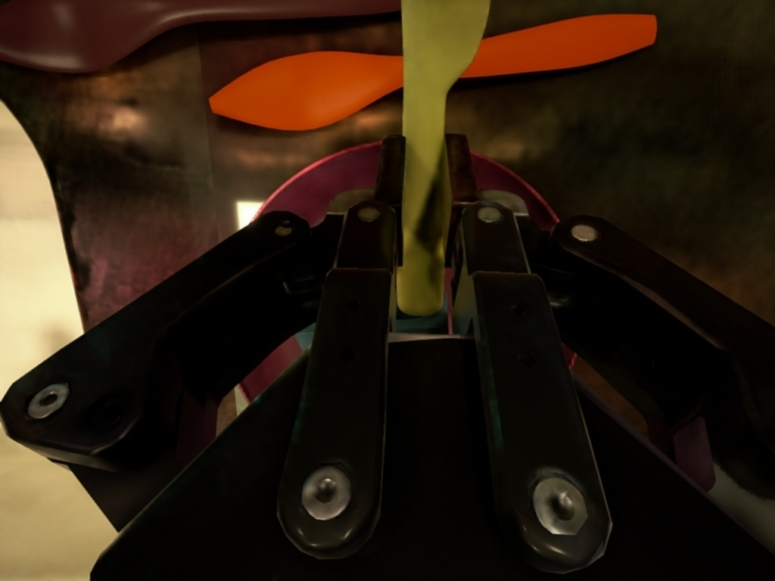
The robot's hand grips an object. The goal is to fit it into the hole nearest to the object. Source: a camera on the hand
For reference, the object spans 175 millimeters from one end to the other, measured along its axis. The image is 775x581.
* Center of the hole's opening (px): (405, 311)
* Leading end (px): (419, 314)
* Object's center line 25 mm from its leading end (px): (420, 274)
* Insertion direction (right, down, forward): [0.15, 0.66, 0.74]
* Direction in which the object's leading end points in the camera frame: [0.05, 0.70, 0.72]
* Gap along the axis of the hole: 0.7 mm
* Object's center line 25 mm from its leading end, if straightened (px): (414, 276)
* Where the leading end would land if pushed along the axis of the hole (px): (420, 315)
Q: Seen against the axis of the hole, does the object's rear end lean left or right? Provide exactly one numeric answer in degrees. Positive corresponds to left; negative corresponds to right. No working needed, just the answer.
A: -6
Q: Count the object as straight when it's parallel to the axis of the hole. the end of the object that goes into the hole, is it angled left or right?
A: left
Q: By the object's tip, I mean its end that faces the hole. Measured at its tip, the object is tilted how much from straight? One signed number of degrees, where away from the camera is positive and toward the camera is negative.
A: -2°
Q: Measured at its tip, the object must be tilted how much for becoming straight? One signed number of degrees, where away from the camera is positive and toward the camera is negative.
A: +2°
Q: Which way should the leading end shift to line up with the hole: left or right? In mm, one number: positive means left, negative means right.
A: 6.3
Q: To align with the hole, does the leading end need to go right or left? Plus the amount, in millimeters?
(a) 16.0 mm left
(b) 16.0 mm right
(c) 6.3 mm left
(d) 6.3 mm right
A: c
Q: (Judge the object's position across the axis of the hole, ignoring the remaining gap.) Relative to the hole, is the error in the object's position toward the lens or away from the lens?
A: Toward the lens
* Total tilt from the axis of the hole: 7°
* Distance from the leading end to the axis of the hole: 7.2 mm
